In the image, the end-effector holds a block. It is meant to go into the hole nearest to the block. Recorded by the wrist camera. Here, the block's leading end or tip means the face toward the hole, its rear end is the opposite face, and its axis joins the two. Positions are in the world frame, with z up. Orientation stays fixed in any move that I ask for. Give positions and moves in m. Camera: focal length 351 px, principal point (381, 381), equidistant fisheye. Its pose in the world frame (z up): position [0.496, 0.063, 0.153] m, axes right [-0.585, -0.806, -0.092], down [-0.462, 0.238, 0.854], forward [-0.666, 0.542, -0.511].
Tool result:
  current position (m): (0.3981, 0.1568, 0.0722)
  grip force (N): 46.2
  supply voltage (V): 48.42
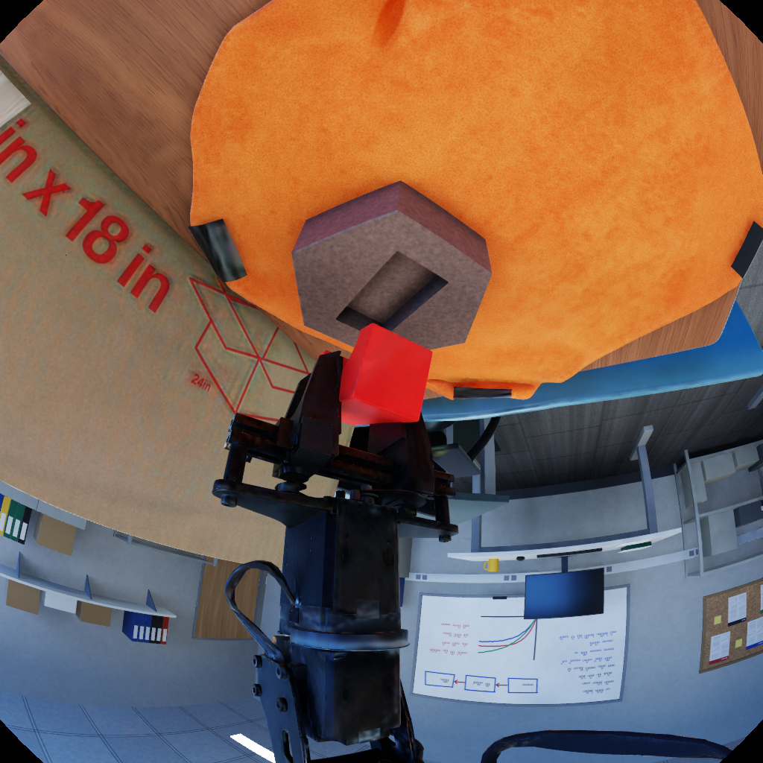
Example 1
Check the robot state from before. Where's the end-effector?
(0.3981, 0.1568, 0.0722)
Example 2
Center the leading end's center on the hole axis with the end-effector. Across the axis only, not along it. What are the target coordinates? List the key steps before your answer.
Now at (0.3981, 0.1568, 0.0722)
Move by (-0.0023, -0.0055, 0.0000)
x: 0.3981 - 0.0023 = 0.3958
y: 0.1568 - 0.0055 = 0.1513
z: 0.0722 + 0.0000 = 0.0722
=> (0.3958, 0.1513, 0.0722)
